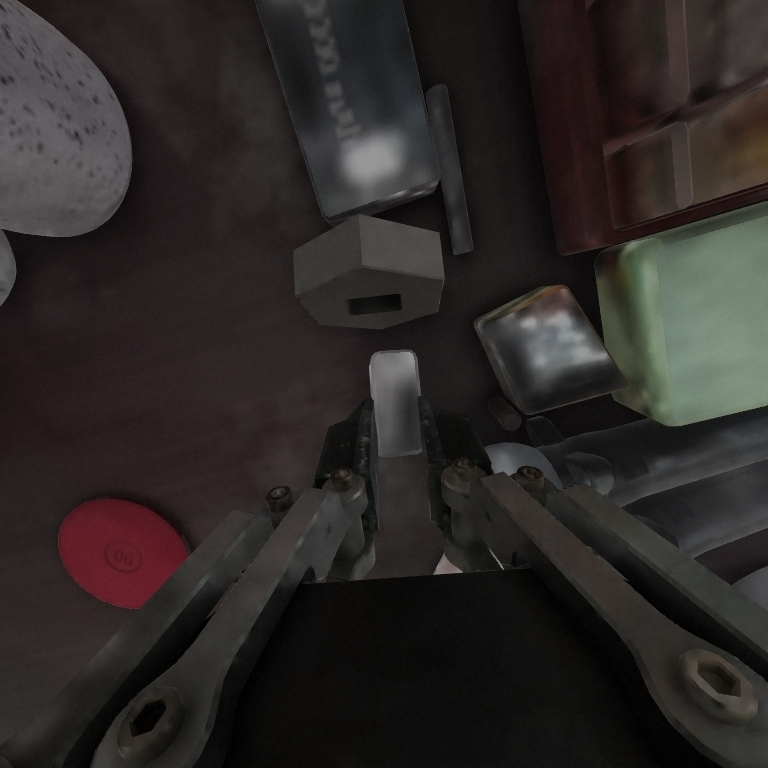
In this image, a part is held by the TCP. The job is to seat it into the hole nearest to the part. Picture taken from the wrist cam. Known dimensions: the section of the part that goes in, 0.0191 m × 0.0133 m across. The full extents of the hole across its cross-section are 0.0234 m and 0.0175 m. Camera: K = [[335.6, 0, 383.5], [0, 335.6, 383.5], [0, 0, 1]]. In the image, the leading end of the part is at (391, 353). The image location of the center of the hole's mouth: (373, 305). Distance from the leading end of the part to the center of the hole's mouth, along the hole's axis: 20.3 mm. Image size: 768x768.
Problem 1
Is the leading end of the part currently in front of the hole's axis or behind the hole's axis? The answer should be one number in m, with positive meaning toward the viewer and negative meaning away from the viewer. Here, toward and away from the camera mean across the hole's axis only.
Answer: -0.004

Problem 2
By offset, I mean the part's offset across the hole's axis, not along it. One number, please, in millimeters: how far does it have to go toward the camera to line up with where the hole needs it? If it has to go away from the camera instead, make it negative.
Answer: +4 mm

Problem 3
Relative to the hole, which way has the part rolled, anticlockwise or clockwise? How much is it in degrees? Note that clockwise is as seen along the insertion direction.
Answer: 10 degrees clockwise

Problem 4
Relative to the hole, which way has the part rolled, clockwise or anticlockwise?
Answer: Clockwise

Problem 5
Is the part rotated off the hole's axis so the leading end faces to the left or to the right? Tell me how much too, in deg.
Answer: 0 degrees
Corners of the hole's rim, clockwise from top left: (341, 299), (401, 293), (402, 310), (349, 315)

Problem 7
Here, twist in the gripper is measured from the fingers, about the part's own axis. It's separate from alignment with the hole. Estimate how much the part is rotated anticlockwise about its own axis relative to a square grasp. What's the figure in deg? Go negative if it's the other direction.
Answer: -8
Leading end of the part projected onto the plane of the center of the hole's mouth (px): (387, 307)
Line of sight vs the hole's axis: 67 degrees

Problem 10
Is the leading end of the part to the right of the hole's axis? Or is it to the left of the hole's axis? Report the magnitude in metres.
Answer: 0.006 m right

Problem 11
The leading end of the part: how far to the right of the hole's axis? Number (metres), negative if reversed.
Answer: 0.006
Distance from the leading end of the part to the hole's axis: 0.007 m
